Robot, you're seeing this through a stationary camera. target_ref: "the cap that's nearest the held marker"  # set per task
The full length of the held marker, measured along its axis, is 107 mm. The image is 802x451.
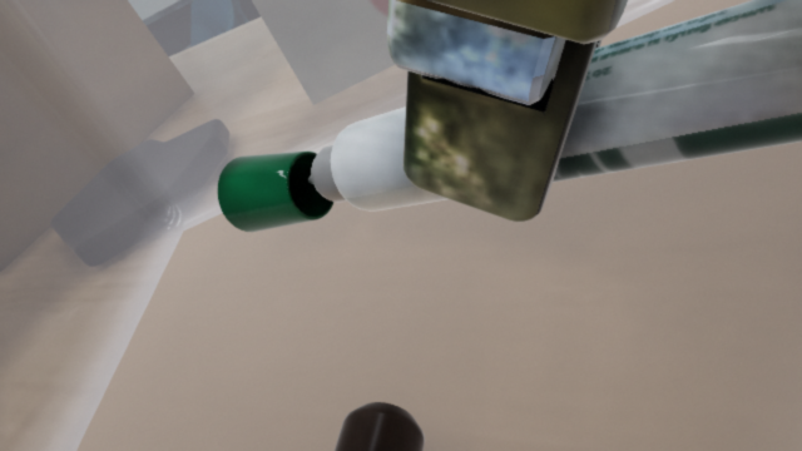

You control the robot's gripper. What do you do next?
Tilt the held marker's back end 3° toward the bottom of the picture and 3° to the far side, pivoting on its leading end. Shift the held marker 1.2 mm toward the bottom of the picture and 1.9 mm to the far side. Then push it straight in.

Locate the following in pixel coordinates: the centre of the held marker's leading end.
(309, 180)

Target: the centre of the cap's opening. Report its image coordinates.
(312, 185)

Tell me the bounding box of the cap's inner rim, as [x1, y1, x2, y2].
[288, 154, 334, 216]

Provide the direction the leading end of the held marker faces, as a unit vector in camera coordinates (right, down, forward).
[-0.75, 0.10, 0.65]

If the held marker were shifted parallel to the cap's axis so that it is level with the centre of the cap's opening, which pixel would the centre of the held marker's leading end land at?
(305, 180)
